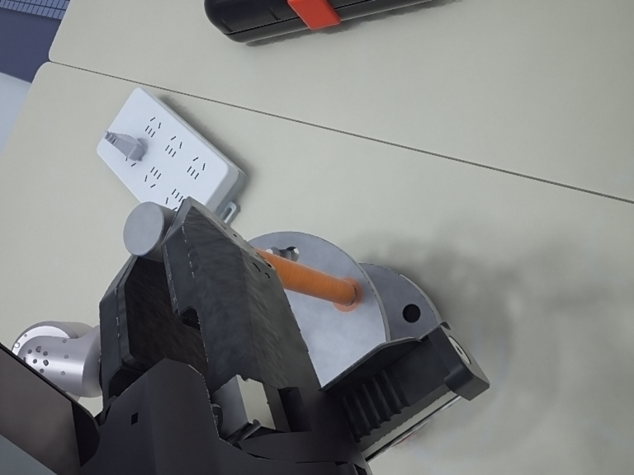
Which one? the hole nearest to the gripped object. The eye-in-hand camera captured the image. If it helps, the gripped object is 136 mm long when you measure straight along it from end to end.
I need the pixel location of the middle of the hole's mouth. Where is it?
(346, 294)
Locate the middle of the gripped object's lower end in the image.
(347, 293)
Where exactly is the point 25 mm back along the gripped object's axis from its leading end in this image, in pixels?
(324, 286)
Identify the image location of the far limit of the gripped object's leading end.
(339, 291)
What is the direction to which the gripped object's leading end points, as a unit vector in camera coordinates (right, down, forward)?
[0.48, 0.23, 0.85]
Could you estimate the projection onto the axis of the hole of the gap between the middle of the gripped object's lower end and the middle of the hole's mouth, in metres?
0.0047
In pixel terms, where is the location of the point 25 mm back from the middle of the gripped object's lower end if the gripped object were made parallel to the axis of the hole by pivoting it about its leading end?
(324, 287)
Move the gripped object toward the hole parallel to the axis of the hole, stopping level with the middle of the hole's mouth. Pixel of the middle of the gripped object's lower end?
(351, 295)
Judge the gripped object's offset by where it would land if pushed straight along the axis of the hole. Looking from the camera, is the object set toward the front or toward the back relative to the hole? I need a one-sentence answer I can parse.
It is set toward the front.
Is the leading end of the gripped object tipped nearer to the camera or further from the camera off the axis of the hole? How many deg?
0.1° further
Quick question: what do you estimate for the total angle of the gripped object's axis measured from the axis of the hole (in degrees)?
0.7
